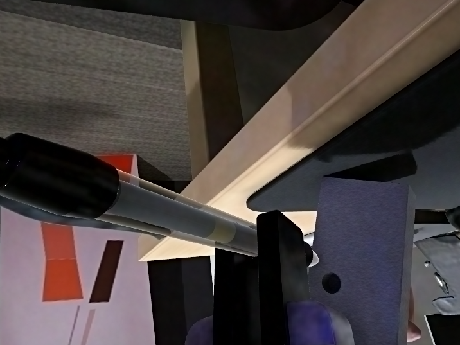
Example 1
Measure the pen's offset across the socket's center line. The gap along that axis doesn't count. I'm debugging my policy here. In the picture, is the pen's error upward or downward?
Upward
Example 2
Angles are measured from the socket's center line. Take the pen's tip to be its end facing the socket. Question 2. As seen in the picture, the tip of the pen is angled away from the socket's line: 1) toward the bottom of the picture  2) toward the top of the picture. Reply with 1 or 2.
1
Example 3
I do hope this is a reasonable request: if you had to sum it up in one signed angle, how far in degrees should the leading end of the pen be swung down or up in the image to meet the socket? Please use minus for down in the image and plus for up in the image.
+4°
